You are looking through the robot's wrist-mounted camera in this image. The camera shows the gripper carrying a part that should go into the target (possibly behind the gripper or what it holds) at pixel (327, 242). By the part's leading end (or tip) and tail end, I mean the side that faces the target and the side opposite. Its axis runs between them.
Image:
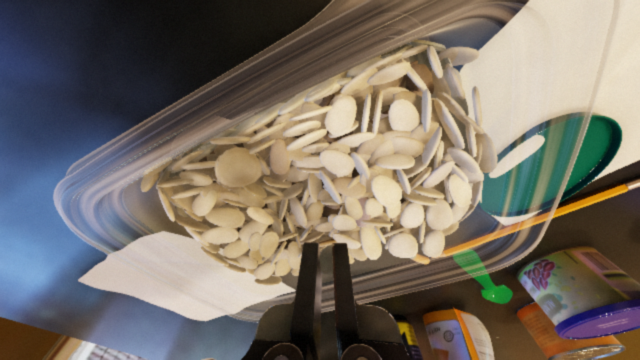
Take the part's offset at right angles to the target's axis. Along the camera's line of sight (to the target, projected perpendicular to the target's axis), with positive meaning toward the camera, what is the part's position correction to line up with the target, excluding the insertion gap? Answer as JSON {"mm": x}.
{"mm": 9.0}
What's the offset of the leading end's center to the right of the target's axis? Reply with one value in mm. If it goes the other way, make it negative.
+0.4
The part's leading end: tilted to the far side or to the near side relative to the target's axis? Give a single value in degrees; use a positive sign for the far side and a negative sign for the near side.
+7
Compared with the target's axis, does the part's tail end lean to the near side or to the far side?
Near side
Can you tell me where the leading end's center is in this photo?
(330, 258)
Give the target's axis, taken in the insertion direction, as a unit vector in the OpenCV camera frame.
[-0.04, -0.61, 0.79]
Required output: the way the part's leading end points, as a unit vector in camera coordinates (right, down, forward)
[-0.04, -0.51, 0.86]
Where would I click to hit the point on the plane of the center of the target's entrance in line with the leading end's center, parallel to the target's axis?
(329, 254)
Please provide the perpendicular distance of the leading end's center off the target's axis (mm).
9.0 mm
